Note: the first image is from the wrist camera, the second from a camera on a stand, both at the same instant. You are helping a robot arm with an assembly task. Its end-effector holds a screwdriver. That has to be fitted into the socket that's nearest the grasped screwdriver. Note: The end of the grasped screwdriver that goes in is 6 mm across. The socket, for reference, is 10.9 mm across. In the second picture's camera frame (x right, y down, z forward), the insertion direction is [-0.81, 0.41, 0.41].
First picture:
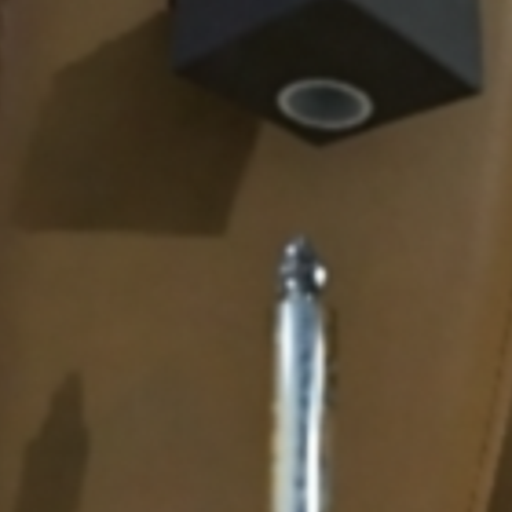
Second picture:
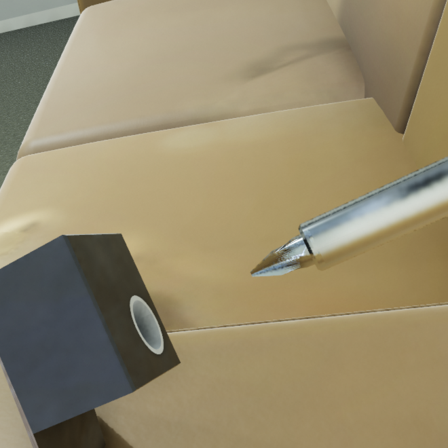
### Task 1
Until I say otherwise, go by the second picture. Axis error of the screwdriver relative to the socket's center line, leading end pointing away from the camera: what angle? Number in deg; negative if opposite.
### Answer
-5
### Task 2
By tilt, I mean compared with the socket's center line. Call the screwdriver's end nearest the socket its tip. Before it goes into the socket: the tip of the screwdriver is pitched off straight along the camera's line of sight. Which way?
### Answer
Toward the lens
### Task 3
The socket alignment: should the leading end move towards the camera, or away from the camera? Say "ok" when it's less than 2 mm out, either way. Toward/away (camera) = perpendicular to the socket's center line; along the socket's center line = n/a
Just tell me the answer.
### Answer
away
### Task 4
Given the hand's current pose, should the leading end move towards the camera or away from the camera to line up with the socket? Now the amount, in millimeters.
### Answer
4.2 mm away
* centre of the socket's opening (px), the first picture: (325, 104)
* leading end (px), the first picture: (299, 234)
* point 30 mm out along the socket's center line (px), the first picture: (318, 282)
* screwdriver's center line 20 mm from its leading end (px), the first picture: (301, 371)
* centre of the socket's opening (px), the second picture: (147, 324)
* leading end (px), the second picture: (251, 274)
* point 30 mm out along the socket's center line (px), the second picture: (283, 261)
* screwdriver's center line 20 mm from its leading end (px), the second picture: (356, 227)
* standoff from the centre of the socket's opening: 24.4 mm
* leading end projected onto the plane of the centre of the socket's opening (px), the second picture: (139, 325)
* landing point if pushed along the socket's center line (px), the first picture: (305, 91)
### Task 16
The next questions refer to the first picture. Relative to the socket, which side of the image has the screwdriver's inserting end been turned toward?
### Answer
Left
